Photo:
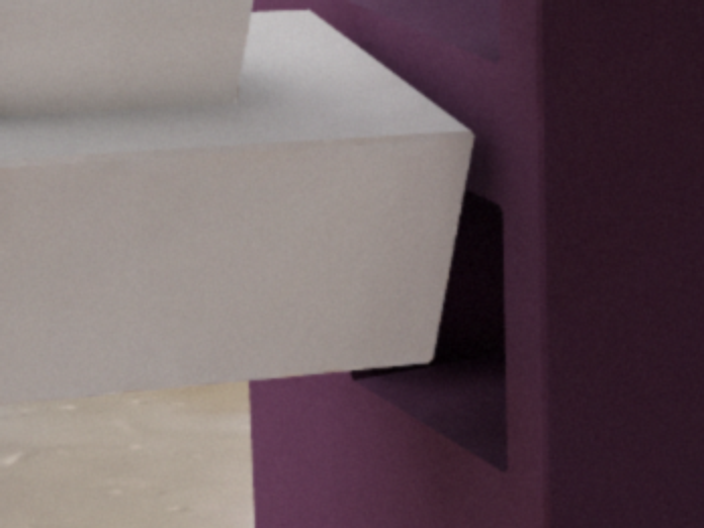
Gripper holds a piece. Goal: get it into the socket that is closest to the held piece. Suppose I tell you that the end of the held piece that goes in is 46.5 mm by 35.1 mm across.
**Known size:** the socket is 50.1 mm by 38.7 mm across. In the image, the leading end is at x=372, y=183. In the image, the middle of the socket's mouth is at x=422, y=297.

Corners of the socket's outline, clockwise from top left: x=342, y=129, x=502, y=207, x=507, y=474, x=350, y=378
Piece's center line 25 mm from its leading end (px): x=218, y=193
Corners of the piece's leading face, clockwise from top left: x=311, y=7, x=478, y=132, x=435, y=364, x=274, y=229
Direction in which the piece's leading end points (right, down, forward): [0.83, -0.09, 0.55]
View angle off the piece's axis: 59°
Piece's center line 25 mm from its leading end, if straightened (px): x=210, y=207
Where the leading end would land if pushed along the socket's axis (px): x=408, y=177
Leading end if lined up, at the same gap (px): x=386, y=303

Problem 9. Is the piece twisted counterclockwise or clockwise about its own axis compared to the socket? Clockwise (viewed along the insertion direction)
Clockwise

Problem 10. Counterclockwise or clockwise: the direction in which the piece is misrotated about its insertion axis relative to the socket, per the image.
clockwise

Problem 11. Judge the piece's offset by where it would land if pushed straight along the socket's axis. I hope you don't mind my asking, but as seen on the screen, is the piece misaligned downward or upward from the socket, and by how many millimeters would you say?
Upward, 17.2 mm

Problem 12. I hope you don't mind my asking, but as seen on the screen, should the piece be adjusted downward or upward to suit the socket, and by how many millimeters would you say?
Downward, 17.2 mm

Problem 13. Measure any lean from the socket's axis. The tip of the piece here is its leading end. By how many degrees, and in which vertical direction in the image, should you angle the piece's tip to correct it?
4° up

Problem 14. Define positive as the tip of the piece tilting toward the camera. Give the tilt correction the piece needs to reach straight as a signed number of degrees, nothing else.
7

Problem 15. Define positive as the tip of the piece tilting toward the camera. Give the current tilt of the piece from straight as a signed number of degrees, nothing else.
-7
